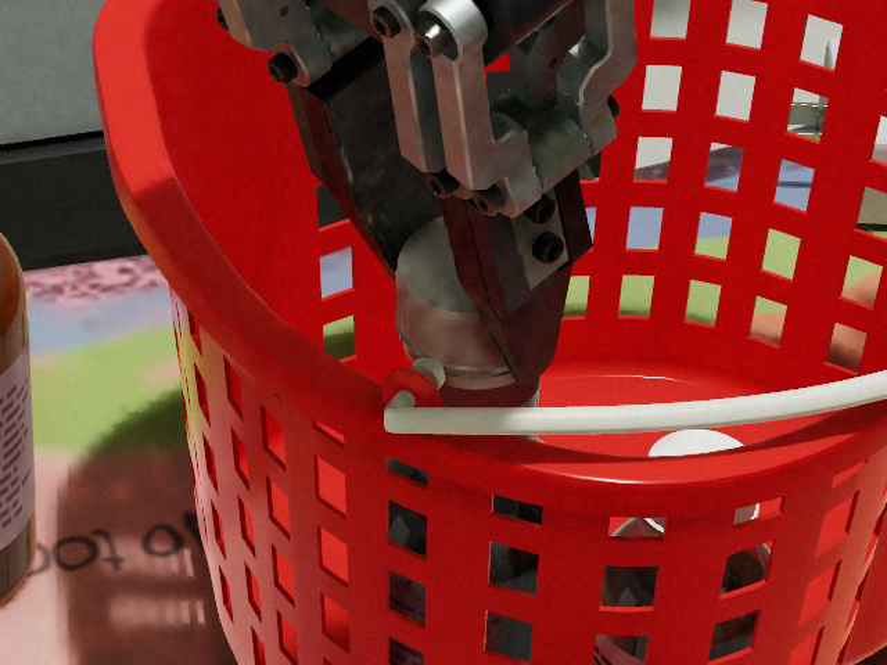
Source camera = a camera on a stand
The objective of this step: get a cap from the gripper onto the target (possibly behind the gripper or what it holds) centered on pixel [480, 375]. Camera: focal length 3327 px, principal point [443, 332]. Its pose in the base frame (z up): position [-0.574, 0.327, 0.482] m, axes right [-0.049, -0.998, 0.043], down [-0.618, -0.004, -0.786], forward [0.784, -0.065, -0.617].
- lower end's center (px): [480, 336]
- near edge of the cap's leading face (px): [477, 391]
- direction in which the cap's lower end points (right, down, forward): [0.06, 0.72, 0.69]
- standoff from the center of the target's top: 7 mm
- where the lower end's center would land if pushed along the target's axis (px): [478, 366]
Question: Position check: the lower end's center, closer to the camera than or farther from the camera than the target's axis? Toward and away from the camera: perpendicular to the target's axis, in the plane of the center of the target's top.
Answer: farther
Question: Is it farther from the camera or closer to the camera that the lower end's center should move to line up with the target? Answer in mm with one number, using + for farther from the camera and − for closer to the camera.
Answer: -3
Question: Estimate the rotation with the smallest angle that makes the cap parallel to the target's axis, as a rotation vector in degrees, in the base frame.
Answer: [6, 5, 0]
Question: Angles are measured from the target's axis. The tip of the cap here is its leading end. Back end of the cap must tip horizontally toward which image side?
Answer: Right
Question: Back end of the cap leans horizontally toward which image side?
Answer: Left
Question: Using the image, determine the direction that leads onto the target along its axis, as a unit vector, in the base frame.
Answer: [0.00, 0.00, -1.00]
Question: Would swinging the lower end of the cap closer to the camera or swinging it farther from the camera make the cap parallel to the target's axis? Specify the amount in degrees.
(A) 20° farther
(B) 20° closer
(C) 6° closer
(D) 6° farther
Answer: C
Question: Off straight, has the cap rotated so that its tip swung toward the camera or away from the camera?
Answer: Away from the camera
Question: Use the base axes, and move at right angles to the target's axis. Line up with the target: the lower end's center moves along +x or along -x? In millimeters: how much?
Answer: -x, 3 mm
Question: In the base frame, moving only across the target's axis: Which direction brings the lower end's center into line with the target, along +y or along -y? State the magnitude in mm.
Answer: 0 mm
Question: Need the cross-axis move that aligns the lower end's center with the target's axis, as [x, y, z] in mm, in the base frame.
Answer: [-2.9, -0.2, 0.0]
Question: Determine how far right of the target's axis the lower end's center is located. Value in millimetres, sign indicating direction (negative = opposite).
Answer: 0
